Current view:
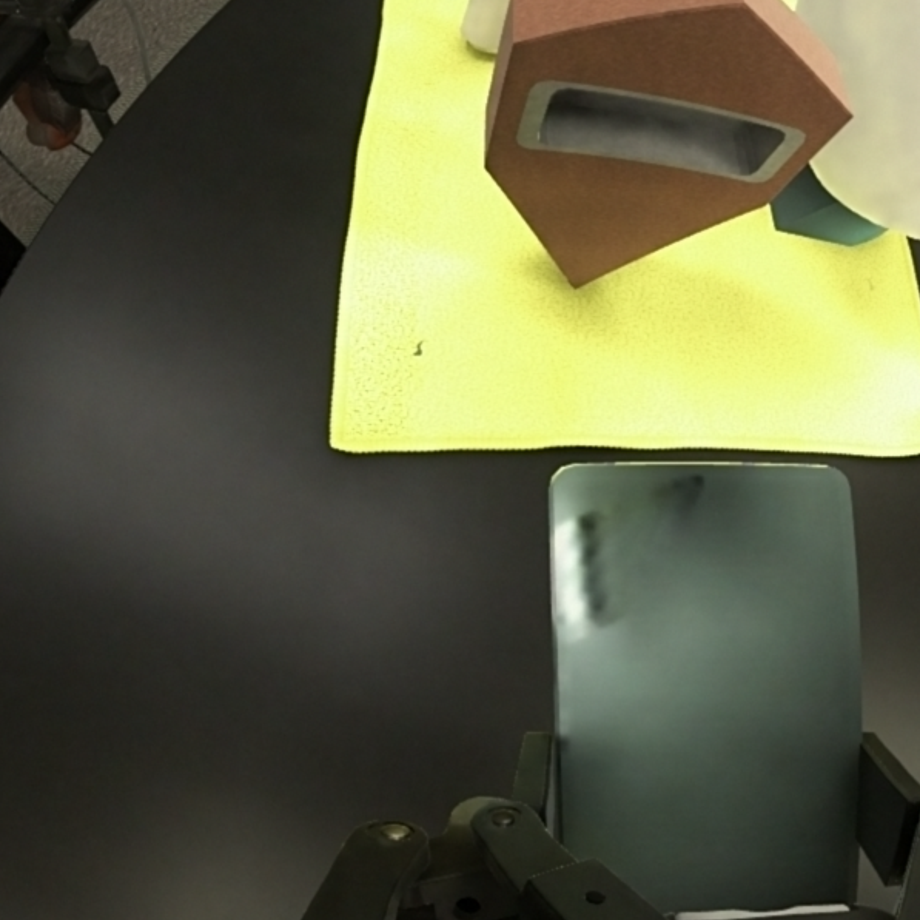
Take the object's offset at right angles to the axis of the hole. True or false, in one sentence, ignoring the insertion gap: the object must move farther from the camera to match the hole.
True, it must move farther from the camera.
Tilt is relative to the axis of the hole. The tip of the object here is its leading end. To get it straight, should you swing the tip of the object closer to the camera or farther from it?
closer
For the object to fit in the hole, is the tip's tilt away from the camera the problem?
Yes
